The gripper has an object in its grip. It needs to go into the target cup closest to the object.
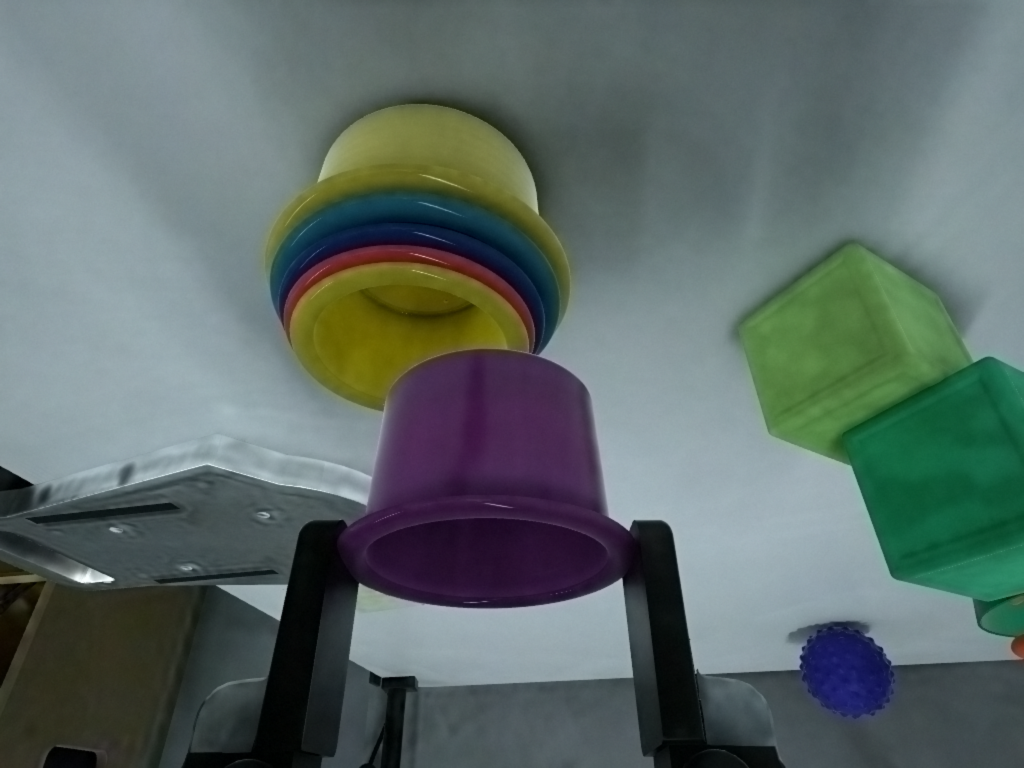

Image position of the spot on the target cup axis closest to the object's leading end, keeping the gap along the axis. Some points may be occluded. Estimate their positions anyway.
(402,435)
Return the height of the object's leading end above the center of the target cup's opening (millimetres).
26
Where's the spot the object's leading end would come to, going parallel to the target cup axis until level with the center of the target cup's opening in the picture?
(490,322)
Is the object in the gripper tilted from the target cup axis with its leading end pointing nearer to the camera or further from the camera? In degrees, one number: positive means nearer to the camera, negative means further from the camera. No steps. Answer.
0.4
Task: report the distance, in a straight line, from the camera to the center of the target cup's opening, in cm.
17.5 cm
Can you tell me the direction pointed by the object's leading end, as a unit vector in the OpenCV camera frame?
[-0.01, -0.82, 0.58]
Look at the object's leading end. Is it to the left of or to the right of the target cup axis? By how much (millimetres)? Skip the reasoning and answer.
21 mm right
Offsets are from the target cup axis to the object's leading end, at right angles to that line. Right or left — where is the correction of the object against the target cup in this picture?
Left
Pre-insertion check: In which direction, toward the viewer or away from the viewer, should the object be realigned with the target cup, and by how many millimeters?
Away from the viewer, 16 mm
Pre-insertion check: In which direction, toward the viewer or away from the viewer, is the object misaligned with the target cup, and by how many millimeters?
Toward the viewer, 16 mm
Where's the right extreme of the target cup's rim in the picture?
(508,361)
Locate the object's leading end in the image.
(489,404)
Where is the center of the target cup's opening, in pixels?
(411,355)
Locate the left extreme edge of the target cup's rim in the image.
(310,349)
